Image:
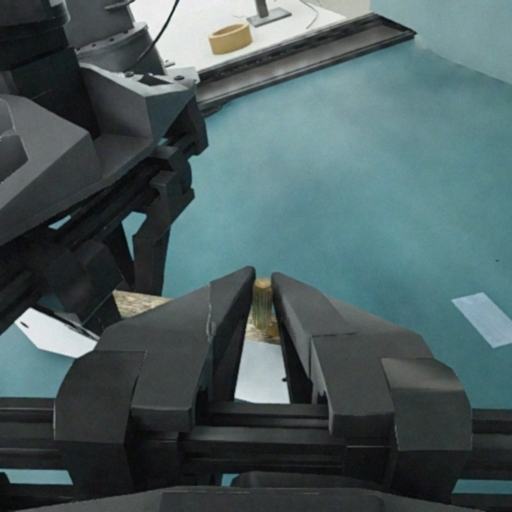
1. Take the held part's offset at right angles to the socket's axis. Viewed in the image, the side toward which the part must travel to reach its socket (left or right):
Right
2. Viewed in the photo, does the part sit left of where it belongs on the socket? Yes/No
Yes
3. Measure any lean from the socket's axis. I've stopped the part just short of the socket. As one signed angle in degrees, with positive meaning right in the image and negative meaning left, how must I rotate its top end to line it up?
-15°
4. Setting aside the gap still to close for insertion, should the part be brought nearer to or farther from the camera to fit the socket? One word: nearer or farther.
nearer
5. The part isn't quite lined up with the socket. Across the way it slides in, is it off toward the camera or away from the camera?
away
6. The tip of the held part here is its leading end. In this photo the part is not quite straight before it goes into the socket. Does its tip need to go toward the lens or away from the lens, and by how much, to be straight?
Toward the lens, 6°
